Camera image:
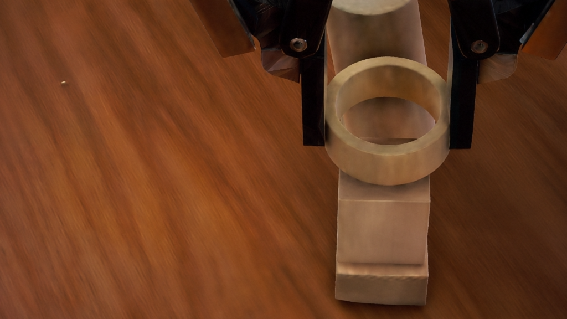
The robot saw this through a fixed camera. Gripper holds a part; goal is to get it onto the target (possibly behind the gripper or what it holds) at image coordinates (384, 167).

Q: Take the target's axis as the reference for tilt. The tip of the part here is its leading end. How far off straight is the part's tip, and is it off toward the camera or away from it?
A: 7°, away from the camera

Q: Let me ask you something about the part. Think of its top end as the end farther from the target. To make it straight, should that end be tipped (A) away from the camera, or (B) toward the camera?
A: A

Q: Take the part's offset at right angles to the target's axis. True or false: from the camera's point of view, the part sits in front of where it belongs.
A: False

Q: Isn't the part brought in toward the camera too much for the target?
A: No
